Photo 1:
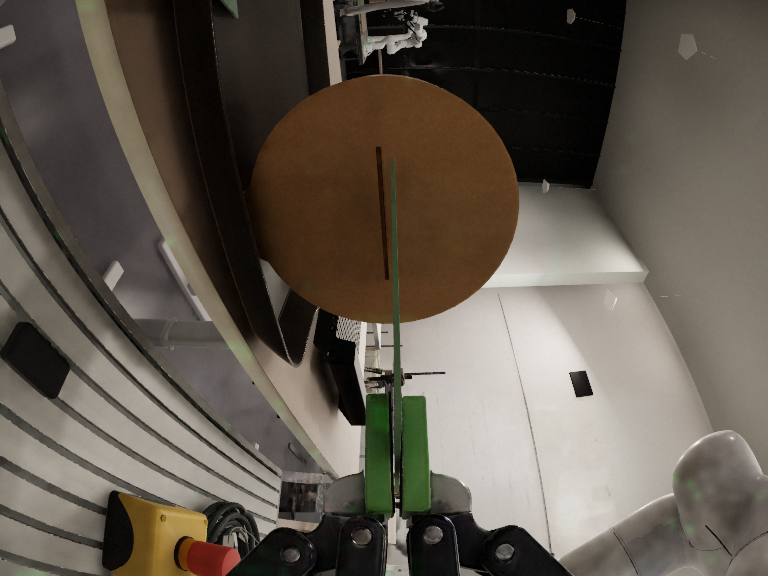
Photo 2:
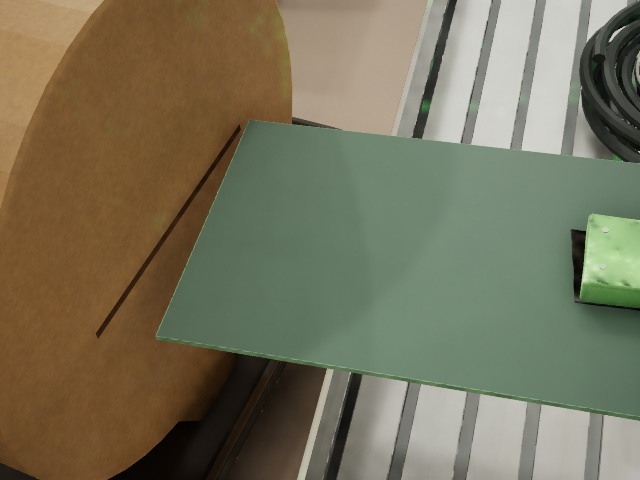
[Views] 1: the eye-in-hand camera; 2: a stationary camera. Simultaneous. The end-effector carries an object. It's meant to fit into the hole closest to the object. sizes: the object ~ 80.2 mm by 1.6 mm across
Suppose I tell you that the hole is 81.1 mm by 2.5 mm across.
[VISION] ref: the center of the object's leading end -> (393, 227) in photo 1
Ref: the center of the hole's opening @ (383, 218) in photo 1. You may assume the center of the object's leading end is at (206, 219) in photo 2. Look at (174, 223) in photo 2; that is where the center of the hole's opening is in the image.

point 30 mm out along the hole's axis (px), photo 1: (381, 244)
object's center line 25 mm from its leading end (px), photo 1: (394, 259)
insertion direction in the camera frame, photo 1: [0.03, -0.58, 0.81]
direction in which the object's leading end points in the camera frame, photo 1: [0.01, -0.72, 0.70]
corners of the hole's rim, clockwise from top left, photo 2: (239, 123), (240, 129), (98, 339), (95, 333)
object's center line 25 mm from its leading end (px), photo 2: (294, 231)
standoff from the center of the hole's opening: 11.4 mm
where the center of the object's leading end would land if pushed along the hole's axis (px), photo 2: (170, 208)
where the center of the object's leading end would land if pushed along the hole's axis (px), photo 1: (393, 219)

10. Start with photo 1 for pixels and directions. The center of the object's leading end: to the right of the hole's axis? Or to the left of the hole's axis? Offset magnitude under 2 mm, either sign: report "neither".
right

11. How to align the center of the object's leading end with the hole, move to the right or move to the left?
left

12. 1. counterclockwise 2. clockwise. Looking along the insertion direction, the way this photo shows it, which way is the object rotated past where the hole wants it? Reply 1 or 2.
2

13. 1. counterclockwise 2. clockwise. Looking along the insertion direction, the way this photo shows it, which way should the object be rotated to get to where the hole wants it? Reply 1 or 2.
1

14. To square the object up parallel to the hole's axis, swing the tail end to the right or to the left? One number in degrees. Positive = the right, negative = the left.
-1.5

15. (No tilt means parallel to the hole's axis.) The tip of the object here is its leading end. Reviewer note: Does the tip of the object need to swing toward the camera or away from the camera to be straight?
The tip needs to swing 10.3° away from the camera.

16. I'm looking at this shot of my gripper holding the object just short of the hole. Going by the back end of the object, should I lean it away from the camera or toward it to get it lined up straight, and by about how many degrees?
Toward the camera, 10.3°
